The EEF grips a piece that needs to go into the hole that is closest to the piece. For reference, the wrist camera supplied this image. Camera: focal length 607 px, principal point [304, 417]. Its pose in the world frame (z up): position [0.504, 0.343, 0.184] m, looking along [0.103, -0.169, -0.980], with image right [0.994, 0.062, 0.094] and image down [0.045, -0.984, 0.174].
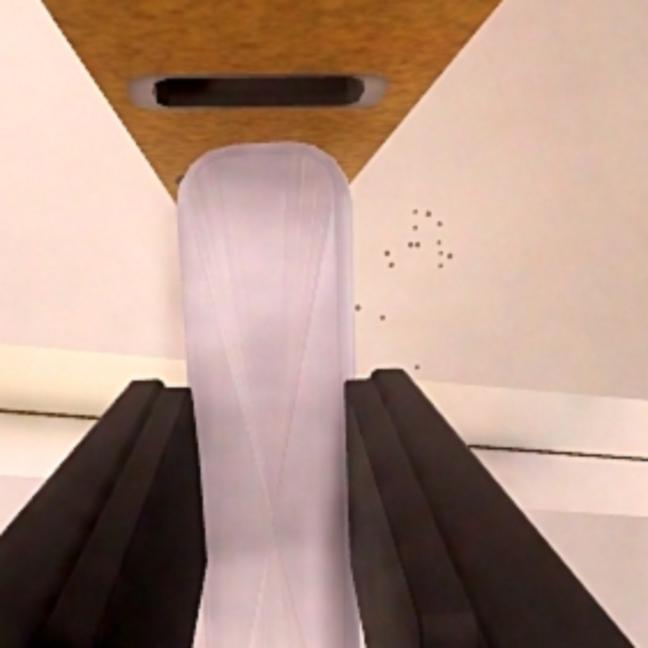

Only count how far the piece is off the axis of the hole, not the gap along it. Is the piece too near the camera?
No

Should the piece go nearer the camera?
Yes

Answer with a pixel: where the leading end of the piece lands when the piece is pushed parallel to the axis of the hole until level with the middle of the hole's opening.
[259, 108]

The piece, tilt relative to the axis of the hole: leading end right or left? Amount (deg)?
0°

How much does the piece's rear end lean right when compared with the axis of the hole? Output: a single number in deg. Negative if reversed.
0

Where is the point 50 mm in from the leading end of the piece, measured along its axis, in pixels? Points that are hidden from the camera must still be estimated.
[279, 559]

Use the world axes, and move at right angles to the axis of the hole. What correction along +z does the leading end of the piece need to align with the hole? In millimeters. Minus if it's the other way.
5.1

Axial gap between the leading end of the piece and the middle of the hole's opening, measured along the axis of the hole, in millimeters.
3.8 mm

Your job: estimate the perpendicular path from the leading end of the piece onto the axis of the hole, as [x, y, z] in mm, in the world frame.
[-0.1, 0.0, 5.1]

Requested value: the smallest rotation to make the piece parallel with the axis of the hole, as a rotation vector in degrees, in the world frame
[0, 0, 0]

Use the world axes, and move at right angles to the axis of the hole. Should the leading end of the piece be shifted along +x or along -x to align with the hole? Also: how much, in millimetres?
-x, 0.1 mm

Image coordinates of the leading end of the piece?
[261, 144]

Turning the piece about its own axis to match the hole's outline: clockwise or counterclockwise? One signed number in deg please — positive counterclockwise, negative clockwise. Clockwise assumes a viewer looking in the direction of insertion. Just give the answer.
-11

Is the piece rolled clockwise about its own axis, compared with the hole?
no

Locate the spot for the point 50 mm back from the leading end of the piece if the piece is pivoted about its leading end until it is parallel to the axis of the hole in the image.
[282, 558]

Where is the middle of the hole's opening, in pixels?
[259, 92]

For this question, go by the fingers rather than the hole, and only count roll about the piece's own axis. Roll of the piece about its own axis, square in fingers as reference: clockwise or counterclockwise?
counterclockwise

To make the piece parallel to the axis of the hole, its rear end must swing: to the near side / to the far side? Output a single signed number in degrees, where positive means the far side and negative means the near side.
0

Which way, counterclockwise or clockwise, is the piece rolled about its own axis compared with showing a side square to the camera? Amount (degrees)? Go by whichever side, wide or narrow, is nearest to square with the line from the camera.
counterclockwise, 8°
